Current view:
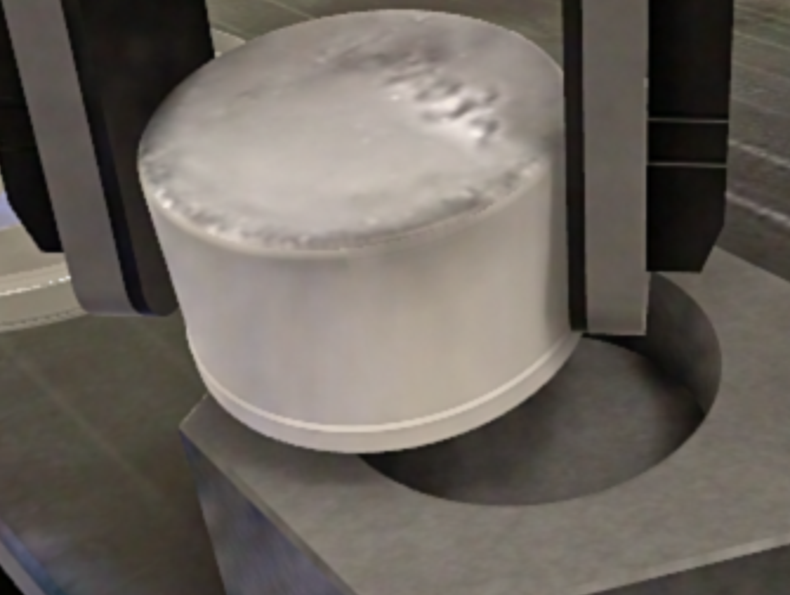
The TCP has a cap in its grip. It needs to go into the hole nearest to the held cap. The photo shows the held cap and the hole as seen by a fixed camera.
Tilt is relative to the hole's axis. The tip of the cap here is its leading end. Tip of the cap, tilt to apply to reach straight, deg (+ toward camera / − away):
7°
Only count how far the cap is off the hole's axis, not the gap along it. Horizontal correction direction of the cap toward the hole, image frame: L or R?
R
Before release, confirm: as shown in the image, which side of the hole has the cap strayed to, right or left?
Left
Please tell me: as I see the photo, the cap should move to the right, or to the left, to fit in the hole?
To the right
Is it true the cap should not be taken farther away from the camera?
Yes
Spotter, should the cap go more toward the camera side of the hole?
Yes
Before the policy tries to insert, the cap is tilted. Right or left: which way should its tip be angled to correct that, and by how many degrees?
Left, 2 degrees
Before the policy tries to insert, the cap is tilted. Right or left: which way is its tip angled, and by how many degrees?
Right, 2 degrees
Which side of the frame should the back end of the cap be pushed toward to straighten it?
Right
